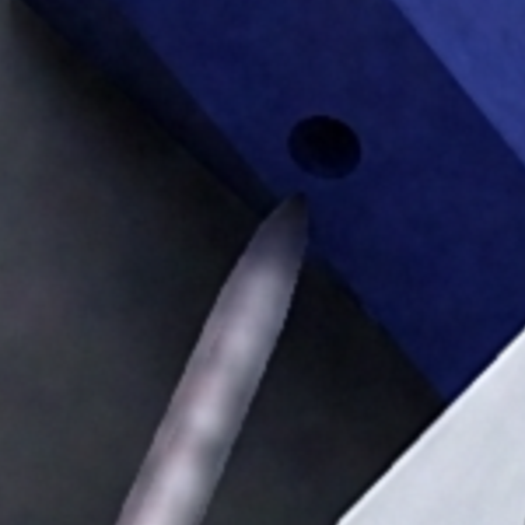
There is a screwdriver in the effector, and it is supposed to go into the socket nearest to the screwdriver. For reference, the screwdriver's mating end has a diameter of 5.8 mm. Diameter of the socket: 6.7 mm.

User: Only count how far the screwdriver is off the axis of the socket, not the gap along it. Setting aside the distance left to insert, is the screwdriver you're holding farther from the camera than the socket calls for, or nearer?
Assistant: Farther
